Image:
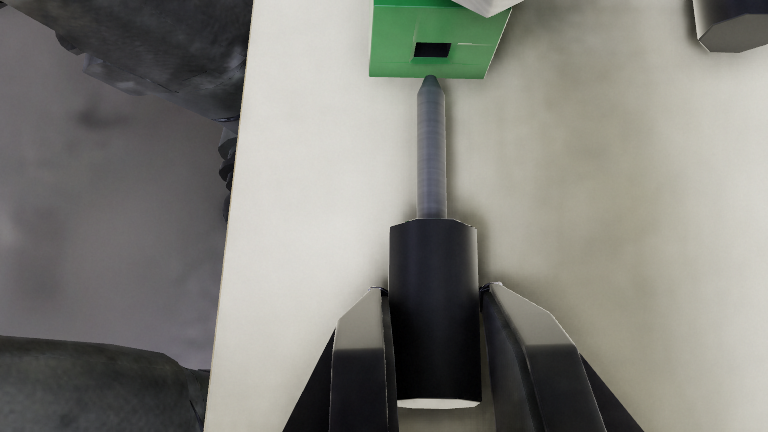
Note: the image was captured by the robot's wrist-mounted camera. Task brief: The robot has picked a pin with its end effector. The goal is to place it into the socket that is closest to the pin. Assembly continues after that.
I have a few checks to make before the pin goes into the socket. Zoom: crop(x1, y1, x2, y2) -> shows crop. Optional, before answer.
crop(350, 10, 580, 240)
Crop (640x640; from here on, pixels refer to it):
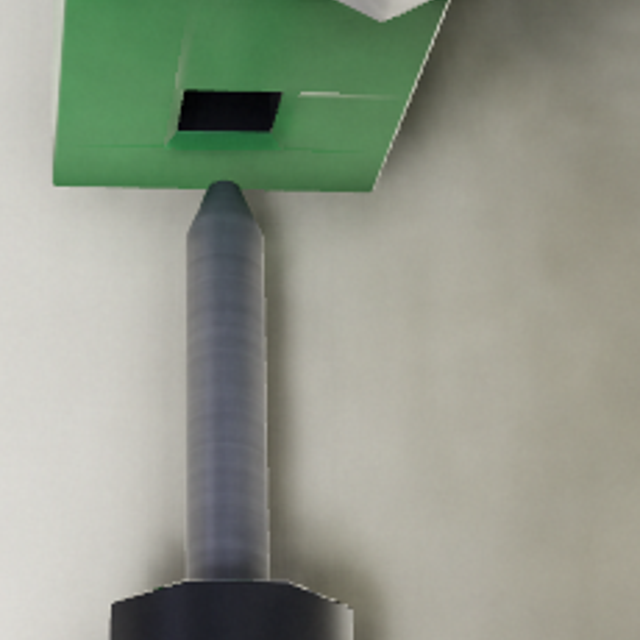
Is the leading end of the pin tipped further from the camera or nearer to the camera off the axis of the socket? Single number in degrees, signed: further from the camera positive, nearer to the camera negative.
4
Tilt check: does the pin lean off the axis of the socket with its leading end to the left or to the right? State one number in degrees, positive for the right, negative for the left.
0
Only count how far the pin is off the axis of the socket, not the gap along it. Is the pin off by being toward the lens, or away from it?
Away from the lens, 2.5 mm.
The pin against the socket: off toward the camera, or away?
away
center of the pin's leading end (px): (223,184)
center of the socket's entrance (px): (229,117)
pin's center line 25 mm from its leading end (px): (227,549)
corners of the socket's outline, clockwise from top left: (184,91), (283,93), (272,141), (177,139)
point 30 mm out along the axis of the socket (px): (233,572)
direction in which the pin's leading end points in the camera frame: [0.01, -0.94, 0.34]
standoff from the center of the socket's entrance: 3.4 mm
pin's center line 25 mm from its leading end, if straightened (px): (226,559)
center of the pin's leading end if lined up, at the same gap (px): (229,166)
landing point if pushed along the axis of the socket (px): (223,136)
